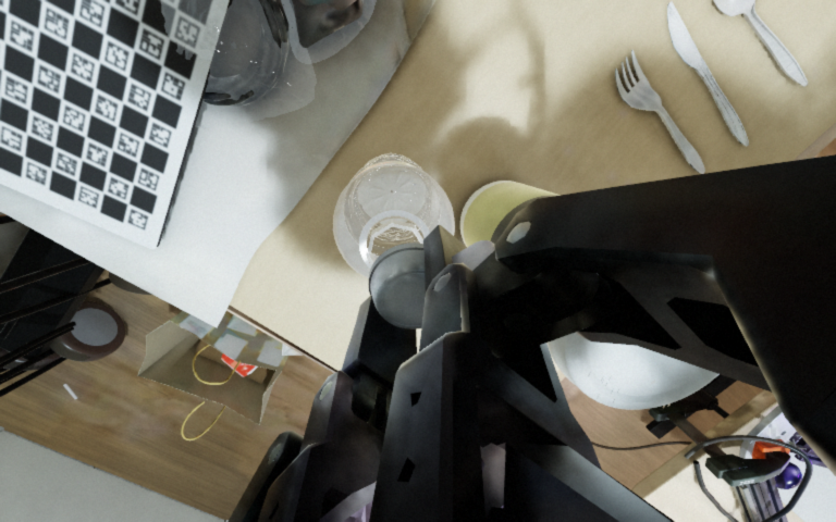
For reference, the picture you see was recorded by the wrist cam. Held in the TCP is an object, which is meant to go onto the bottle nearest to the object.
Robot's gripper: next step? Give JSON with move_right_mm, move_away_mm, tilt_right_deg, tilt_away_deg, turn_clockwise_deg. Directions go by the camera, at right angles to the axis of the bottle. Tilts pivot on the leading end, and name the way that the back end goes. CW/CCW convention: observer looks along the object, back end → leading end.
{"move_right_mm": -4.3, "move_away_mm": -3.7, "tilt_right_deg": -1, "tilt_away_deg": -11, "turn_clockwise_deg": 0}
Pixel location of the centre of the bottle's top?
[396, 252]
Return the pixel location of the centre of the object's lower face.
[411, 280]
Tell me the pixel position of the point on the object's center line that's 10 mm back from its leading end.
[414, 297]
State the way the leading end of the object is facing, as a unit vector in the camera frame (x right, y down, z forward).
[-0.11, -0.51, 0.85]
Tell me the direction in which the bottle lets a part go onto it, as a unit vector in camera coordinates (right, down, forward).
[-0.08, -0.34, 0.94]
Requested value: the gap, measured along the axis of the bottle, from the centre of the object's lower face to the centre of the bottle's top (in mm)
21
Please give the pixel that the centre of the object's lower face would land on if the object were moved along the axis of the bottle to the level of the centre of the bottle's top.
[408, 260]
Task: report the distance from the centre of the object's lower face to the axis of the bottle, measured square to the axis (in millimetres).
6
